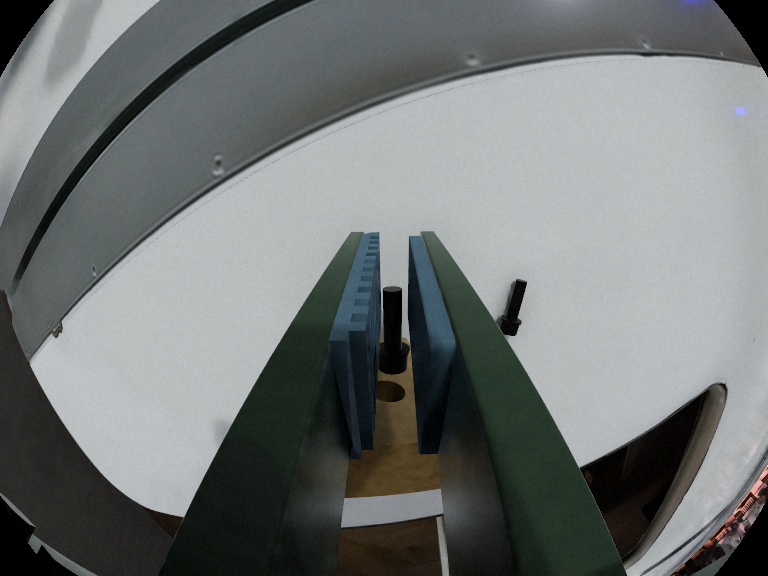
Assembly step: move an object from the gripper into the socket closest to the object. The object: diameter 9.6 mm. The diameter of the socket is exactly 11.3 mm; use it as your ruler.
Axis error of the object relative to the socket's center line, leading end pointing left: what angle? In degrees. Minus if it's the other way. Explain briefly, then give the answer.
Leading end at (392,366)
20 mm back along its center line: (392,300)
If it were straight, that would be at (404,300)
The difference has a component of 12.0 px left
At about 3.87 px/mm, that's 12.0 / 3.87 = 3.1 mm
Its back end leans asin(3.1 / 20) = 9° that way, so its leading end points right
Answer: -9

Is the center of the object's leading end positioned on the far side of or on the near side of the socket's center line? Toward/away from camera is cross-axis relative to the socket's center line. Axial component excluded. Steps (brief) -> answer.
Leading end at (392,366), socket at (387,390)
Gap along the axis ≈ 10.4 mm
Pushed straight in, it lands at (387,395)
Its miss has a component of 4.9 px to the near side
Scale that way ≈ 1.91 px/mm
Offset = 4.9 / 1.91 = 2.6 mm
Answer: near side
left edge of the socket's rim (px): (369,387)
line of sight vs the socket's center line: 54°
